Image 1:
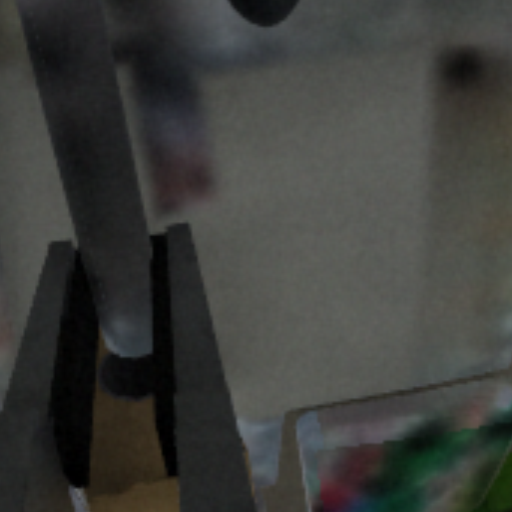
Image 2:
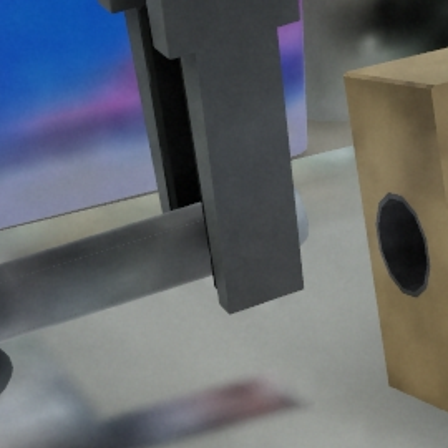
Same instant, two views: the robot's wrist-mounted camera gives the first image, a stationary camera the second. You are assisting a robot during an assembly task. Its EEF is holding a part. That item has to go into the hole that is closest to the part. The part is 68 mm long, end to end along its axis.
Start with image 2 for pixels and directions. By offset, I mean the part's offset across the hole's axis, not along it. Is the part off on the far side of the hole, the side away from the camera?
No
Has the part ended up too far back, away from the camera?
No
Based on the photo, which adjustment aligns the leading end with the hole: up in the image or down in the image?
Down
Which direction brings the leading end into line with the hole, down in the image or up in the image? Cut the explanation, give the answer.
Down
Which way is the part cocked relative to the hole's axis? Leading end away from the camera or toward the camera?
Toward
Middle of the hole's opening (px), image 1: (139, 368)
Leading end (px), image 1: (137, 339)
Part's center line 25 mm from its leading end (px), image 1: (110, 225)
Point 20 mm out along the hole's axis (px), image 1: (118, 298)
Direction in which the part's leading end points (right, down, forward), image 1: [0.18, 0.85, 0.50]
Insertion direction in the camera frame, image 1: [0.19, 0.81, 0.55]
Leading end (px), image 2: (295, 210)
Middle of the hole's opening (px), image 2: (402, 245)
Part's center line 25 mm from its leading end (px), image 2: (157, 254)
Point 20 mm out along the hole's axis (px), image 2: (297, 273)
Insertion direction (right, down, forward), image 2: [0.91, -0.25, 0.33]
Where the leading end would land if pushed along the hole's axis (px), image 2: (392, 185)
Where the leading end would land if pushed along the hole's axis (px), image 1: (155, 402)
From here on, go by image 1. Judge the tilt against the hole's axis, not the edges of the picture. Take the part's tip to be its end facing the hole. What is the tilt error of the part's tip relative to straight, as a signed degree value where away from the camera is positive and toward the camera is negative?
-3°
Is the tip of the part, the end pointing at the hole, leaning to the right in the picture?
No
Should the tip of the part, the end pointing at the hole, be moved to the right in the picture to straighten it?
Yes
